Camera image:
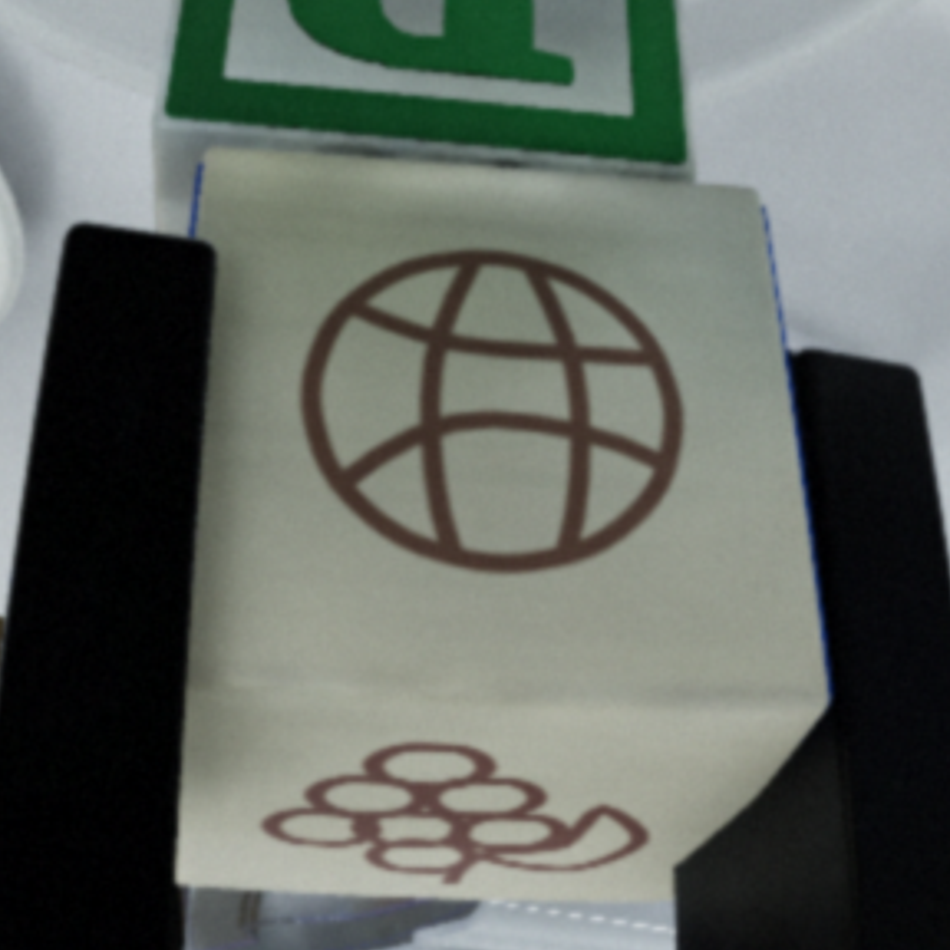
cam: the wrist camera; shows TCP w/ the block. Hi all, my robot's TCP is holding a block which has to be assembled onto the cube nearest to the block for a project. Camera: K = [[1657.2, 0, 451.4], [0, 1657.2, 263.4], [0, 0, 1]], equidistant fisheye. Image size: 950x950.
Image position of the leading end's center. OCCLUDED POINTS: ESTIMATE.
(455, 329)
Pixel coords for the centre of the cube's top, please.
(400, 295)
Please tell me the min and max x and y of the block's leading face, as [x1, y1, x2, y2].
[199, 139, 767, 474]
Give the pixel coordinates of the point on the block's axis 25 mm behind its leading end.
(456, 733)
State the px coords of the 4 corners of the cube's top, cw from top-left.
(146, 121), (704, 172), (595, 428), (159, 393)
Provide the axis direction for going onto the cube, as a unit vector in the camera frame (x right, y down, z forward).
[0.02, -0.83, 0.55]
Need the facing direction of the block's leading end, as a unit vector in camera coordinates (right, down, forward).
[0.00, -0.78, 0.62]
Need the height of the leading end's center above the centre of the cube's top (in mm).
3.3 mm
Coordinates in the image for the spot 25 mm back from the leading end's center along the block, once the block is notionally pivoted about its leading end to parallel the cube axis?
(445, 747)
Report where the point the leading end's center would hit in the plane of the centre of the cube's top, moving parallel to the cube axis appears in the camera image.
(456, 281)
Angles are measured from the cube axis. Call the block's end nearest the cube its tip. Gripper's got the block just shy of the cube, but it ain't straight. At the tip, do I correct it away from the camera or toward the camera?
Toward
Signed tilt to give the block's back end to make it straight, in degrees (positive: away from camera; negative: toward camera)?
+5°
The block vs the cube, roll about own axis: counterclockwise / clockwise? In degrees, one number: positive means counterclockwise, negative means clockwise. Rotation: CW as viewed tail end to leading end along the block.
1
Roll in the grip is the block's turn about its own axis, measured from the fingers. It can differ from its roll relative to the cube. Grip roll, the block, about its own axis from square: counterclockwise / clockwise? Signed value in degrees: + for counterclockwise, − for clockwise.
8
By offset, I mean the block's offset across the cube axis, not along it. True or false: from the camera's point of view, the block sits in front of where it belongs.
True
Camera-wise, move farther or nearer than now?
Farther
